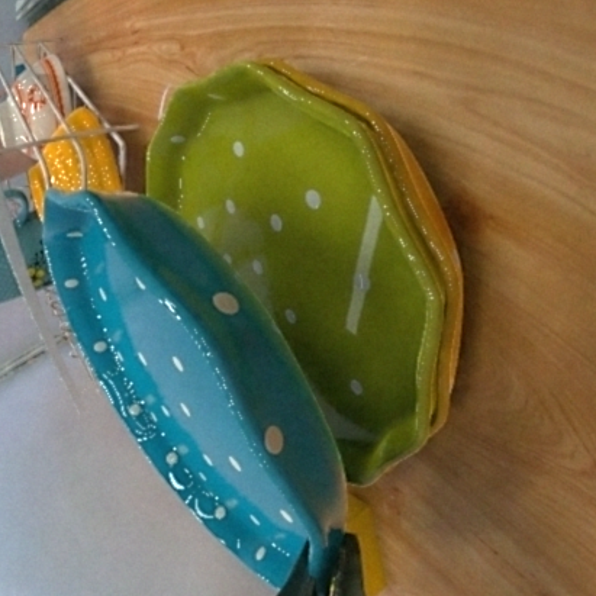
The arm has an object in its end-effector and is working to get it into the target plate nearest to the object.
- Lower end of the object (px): (197, 387)
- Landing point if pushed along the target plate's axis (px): (257, 352)

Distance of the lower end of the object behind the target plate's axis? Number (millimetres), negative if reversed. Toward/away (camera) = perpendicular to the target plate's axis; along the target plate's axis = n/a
11

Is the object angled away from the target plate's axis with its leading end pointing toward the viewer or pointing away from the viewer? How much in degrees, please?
Away, 0.9 degrees

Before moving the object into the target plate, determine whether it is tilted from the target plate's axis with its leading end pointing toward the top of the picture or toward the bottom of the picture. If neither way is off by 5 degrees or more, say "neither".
neither

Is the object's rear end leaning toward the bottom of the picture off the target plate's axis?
Yes
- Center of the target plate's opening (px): (242, 298)
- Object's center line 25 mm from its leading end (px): (150, 419)
